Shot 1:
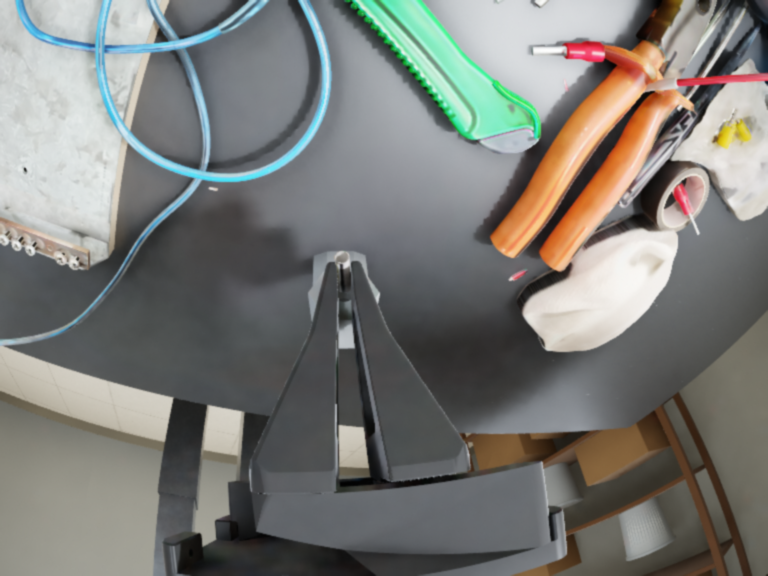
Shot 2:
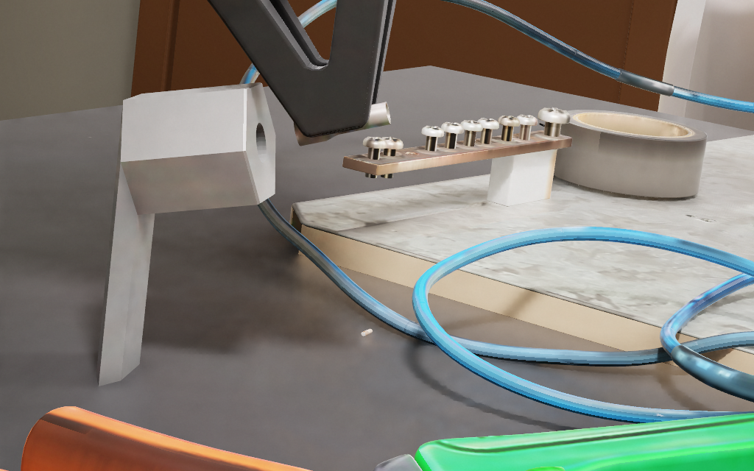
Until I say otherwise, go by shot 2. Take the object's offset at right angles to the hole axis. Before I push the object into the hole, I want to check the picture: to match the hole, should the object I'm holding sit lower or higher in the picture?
lower
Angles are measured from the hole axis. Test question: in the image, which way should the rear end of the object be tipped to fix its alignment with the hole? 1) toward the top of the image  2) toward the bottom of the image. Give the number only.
2
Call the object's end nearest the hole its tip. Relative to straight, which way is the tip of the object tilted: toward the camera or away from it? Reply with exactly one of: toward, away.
toward
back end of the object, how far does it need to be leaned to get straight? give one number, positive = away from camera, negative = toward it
-3°
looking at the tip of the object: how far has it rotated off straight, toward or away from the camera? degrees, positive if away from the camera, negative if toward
-3°
